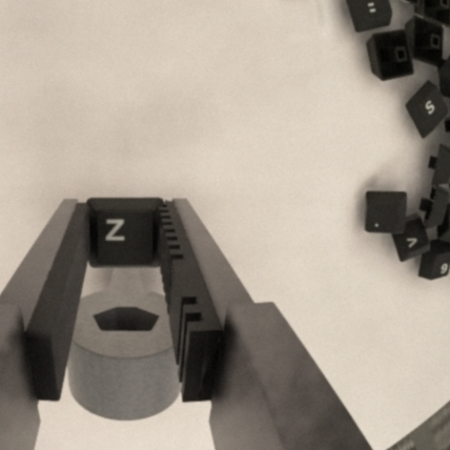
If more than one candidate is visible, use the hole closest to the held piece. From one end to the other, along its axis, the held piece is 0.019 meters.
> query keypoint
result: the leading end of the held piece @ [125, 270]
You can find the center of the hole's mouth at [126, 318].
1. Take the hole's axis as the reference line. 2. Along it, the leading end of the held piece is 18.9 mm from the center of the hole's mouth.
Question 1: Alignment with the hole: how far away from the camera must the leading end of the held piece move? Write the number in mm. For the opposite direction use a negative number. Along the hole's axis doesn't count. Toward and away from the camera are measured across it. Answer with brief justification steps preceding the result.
Leading end at [125, 270], hole at [126, 318]
Gap along the axis ≈ 18.9 mm
Pushed straight in, it lands at [124, 331]
Its miss has a component of 13.5 px nearer to the camera
Scale that way ≈ 2.04 px/mm
Offset = 13.5 / 2.04 = 6.6 mm
So: 6.6
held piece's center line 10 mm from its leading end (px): [125, 233]
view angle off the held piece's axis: 62°
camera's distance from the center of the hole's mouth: 11.4 cm
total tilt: 1°
